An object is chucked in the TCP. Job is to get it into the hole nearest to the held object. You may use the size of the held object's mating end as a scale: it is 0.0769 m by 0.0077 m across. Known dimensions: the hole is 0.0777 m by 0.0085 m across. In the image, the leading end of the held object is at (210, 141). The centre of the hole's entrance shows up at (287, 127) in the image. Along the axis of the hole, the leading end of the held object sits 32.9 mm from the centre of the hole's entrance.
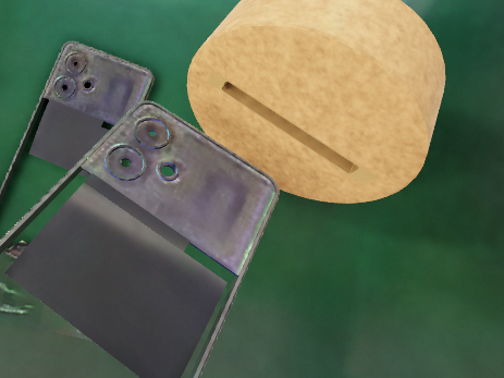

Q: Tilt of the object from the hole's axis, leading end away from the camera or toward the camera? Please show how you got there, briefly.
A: If it were straight, the object would be seen about 58° from end-on
It's seen about 49° from end-on
Its rear end leans 58 - 49 = 9° toward the camera, so its leading end points away from the camera
Answer: away
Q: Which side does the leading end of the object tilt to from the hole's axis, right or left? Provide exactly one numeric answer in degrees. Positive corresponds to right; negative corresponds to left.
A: -1
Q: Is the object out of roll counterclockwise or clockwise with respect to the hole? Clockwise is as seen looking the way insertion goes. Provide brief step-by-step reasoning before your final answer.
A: Across its leading end, its midline runs from (150, 102) to (273, 182)
Matched to the hole, that would run from (150, 101) to (272, 183)
So it's rolled about 2° counterclockwise
Answer: counterclockwise
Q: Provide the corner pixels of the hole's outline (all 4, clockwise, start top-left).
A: (226, 80), (360, 167), (349, 174), (220, 89)
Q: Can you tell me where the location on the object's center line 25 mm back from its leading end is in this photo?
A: (185, 178)
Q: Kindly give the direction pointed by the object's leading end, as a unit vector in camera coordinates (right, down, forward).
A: [0.49, -0.60, 0.63]
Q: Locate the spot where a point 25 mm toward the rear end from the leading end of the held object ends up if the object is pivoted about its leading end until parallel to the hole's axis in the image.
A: (182, 181)
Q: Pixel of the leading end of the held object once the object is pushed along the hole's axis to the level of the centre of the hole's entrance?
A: (241, 96)
